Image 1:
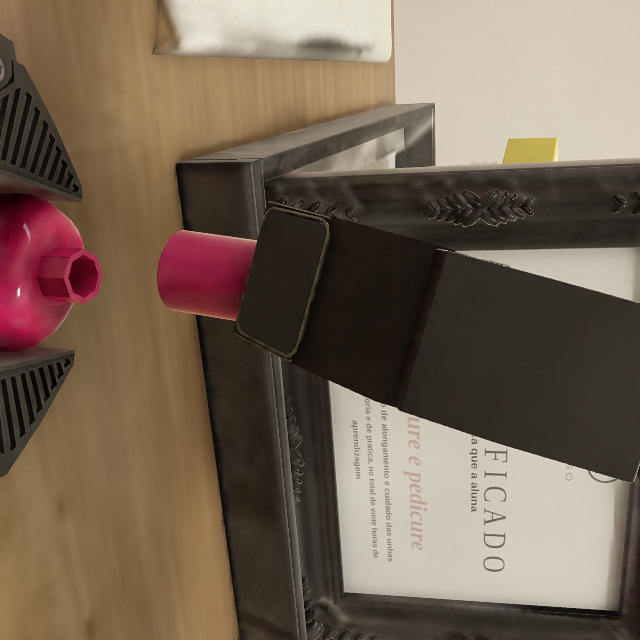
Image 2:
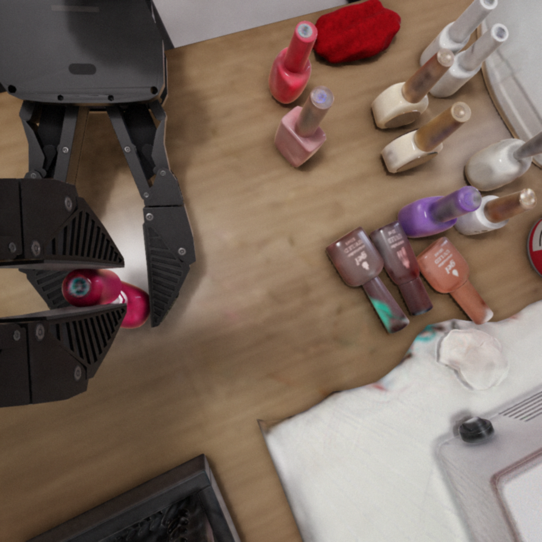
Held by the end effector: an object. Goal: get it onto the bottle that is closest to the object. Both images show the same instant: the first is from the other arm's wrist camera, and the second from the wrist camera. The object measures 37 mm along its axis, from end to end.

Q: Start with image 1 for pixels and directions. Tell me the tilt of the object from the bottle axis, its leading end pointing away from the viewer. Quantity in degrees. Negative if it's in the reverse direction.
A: -5
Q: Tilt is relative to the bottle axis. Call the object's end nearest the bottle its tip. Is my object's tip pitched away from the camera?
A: No.
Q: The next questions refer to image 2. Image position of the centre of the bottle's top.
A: (110, 301)
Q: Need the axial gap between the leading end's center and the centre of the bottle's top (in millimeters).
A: 31.1 mm
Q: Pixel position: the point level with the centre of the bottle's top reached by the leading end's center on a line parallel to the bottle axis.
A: (114, 290)
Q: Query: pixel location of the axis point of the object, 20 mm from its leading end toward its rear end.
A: (91, 287)
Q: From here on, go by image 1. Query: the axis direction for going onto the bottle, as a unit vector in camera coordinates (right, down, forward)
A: [-0.92, -0.07, 0.38]
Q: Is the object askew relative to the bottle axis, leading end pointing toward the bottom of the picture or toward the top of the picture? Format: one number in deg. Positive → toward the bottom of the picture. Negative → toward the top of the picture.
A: -5
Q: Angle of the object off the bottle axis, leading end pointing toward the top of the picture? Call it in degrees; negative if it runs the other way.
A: 5
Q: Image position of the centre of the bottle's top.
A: (83, 276)
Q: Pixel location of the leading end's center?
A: (177, 270)
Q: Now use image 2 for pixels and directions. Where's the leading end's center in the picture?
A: (104, 286)
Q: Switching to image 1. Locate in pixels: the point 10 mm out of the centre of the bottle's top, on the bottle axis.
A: (116, 278)
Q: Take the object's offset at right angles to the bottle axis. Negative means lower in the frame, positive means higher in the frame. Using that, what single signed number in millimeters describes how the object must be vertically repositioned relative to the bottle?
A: -2.6 mm
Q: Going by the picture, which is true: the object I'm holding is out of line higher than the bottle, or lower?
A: higher
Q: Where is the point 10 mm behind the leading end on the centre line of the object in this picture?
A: (217, 276)
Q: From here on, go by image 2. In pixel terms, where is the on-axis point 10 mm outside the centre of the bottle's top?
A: (107, 300)
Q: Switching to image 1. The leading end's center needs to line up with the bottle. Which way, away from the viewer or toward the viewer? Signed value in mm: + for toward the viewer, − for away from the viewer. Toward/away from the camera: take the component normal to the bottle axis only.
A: -6.1
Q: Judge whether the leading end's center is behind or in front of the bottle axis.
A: in front
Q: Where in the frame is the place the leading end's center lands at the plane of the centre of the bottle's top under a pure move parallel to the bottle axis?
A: (66, 264)
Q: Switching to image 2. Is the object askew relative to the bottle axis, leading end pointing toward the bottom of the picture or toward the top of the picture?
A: up
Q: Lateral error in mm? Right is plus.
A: 2.1 mm
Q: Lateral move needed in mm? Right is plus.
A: -2.1 mm
